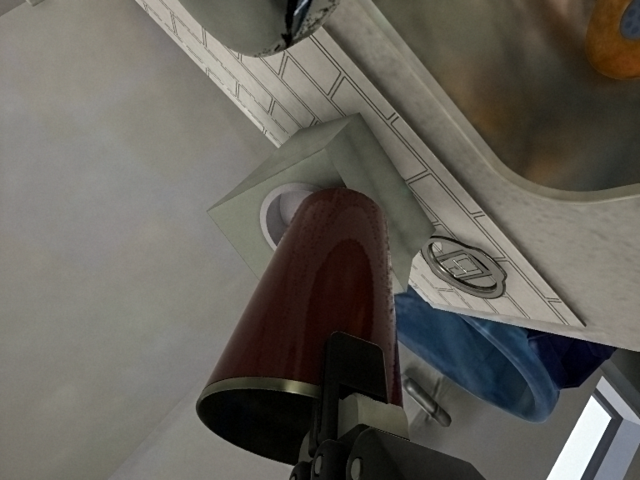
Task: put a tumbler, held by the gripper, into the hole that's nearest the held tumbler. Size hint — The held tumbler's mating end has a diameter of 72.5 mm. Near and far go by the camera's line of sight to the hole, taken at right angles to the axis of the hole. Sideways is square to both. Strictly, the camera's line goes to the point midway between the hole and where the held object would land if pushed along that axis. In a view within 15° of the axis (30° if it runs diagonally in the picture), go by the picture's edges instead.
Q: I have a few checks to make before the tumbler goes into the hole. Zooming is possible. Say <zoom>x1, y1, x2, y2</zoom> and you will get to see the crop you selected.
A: <zoom>110, 80, 490, 460</zoom>
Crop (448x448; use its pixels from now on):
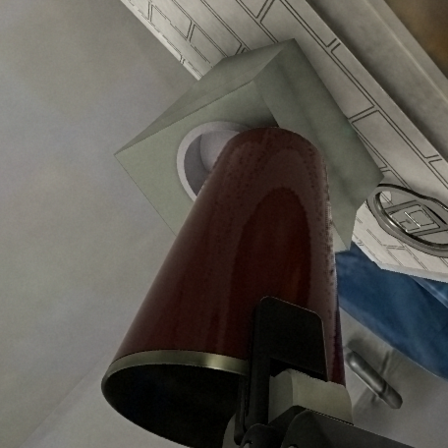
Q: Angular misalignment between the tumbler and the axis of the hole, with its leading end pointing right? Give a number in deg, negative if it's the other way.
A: -11.0
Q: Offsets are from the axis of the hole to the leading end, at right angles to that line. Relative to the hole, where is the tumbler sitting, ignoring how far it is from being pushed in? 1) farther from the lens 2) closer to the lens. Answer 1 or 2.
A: 2
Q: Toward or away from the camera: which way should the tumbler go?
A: Away from the camera
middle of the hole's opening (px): (231, 178)
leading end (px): (271, 172)
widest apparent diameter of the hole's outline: 106 px
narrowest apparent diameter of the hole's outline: 82 px
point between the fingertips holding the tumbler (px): (283, 315)
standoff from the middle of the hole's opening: 8 mm
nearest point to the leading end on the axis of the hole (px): (227, 184)
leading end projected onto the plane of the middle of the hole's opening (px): (274, 166)
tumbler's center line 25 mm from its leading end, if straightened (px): (259, 194)
